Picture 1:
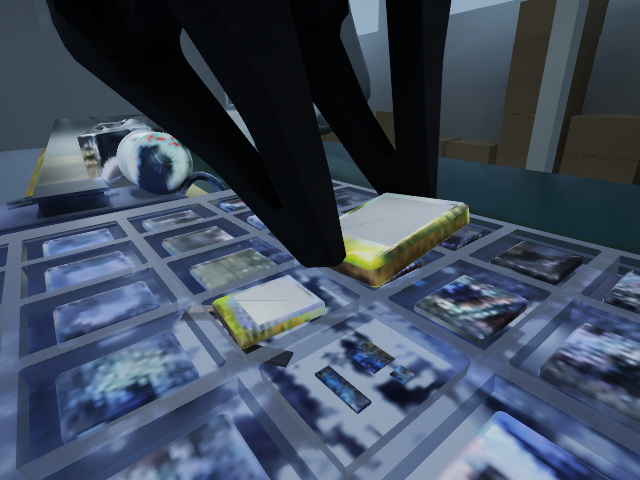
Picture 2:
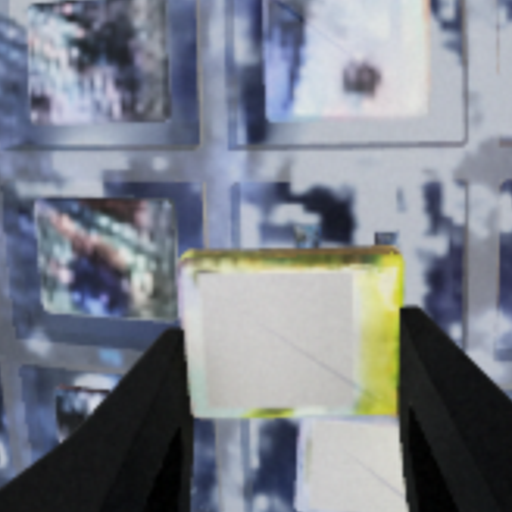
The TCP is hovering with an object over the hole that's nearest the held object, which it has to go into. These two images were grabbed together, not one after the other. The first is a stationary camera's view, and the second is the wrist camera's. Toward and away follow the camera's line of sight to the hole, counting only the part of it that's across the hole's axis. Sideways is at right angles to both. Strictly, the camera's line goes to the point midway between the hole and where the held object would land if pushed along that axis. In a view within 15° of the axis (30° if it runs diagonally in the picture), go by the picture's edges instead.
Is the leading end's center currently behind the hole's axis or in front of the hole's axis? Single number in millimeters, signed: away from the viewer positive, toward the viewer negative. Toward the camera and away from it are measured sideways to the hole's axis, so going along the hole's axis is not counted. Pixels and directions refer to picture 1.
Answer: 2.8
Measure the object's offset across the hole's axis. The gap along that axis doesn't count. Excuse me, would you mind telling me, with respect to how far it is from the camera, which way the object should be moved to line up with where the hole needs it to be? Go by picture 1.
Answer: Nearer the camera
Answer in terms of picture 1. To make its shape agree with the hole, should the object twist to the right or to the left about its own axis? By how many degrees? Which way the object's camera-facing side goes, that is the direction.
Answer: 1° right
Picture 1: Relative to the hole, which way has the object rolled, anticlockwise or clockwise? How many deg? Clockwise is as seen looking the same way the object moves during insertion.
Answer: 1° clockwise
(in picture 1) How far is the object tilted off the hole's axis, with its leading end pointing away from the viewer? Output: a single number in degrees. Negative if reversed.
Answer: 3
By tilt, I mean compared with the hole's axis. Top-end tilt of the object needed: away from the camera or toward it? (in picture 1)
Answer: The top end needs tilting 3° away from the camera.
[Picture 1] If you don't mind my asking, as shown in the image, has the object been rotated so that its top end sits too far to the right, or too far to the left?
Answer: Its top end sits 11° too far to the left.
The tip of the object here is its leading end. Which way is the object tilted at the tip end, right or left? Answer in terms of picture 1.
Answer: Right
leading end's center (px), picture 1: [383, 241]
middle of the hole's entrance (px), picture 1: [364, 363]
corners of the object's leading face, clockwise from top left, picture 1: [299, 258], [388, 208], [473, 223], [376, 291]
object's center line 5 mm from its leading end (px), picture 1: [380, 222]
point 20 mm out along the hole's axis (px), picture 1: [365, 300]
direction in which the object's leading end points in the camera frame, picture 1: [0.23, 0.88, 0.41]
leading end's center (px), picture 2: [292, 328]
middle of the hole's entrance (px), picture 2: [348, 274]
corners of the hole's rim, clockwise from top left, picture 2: [228, 181], [469, 179], [466, 363], [236, 357]
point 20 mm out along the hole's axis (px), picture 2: [336, 306]
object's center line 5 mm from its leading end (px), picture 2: [292, 342]
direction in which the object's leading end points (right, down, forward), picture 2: [0.02, -0.14, 0.99]
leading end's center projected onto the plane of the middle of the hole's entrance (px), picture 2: [323, 268]
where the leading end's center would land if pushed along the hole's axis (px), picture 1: [379, 357]
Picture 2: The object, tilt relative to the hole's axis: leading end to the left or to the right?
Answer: left
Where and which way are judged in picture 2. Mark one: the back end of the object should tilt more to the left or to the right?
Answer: left
